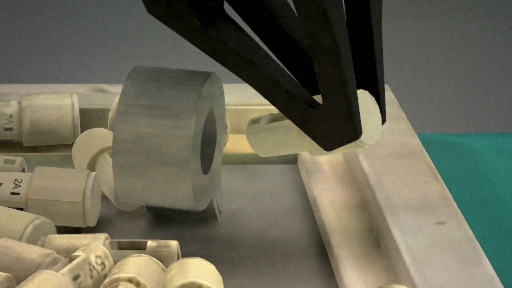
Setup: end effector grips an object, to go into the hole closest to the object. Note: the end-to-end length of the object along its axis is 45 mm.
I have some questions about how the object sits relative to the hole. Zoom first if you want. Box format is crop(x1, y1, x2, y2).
crop(140, 0, 380, 240)
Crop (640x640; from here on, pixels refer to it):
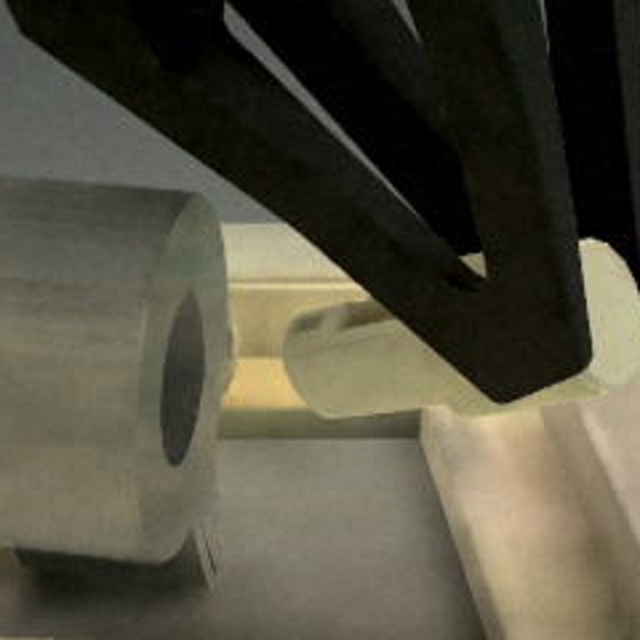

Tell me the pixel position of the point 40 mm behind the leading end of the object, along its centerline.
(575, 319)

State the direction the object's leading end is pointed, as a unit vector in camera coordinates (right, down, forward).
[-0.80, 0.14, 0.58]

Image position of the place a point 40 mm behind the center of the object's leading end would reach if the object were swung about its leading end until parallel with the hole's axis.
(621, 398)

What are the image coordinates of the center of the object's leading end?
(312, 366)

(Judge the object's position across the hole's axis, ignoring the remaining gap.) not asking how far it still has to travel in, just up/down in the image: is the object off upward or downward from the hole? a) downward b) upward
b

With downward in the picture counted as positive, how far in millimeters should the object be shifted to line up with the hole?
+3.2 mm

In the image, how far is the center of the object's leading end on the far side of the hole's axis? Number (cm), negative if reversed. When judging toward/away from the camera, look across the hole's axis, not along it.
+1.16

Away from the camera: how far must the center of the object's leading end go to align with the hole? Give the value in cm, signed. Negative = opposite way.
-1.16

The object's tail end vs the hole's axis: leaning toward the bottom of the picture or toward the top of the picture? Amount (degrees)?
Up, 13 degrees

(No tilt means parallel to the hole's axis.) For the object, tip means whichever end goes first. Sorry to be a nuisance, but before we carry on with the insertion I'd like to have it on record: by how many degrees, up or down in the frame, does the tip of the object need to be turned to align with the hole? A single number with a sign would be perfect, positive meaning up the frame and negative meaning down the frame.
+13°

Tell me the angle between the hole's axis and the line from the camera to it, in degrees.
77 degrees

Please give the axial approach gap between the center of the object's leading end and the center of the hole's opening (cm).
1.40 cm

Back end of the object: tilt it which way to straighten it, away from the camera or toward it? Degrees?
Away from the camera, 25°

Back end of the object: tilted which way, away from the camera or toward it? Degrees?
Toward the camera, 25°

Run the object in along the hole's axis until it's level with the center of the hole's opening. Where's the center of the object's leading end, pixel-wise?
(206, 355)

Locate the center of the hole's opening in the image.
(183, 378)
